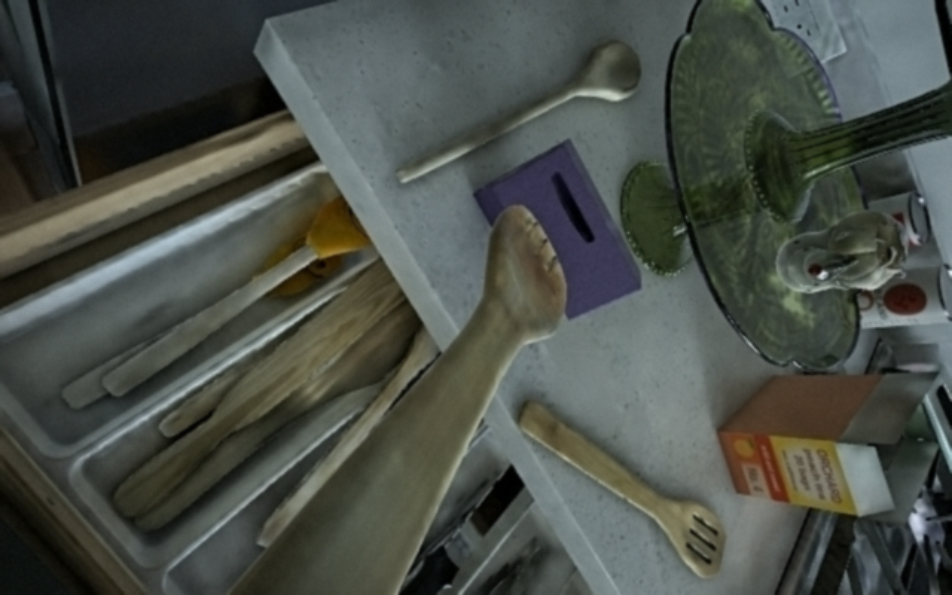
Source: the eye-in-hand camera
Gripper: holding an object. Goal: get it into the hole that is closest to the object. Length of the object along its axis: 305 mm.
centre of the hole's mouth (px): (571, 209)
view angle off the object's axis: 17.4 degrees
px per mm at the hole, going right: 1.7
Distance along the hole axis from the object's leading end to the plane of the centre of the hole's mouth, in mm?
Unclear when looking along the axis: about 33 to 65 mm. A side view would settle it.
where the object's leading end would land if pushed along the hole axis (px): (555, 218)
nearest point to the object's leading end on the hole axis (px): (563, 228)
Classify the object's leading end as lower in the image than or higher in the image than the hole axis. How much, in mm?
lower, 7 mm
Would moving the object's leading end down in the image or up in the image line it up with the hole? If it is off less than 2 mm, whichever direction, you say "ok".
up
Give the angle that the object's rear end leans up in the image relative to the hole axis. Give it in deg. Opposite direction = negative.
1.1
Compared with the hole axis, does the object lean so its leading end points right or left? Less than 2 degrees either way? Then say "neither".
neither
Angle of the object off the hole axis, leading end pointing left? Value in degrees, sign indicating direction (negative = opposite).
-1.4
